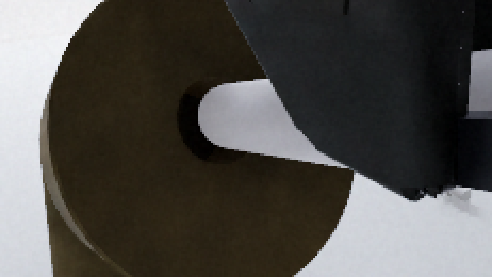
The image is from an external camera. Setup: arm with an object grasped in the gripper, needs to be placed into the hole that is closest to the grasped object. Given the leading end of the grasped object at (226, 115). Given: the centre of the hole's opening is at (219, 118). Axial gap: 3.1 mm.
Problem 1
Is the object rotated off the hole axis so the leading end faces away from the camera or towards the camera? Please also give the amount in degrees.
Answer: 2° away

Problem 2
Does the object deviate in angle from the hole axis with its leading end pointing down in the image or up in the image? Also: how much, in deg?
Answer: 8° up
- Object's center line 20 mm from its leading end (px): (293, 117)
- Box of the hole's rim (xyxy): [177, 75, 258, 164]
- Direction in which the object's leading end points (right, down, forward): [-0.32, 0.14, 0.94]
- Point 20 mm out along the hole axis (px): (279, 99)
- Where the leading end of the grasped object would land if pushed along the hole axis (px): (218, 118)
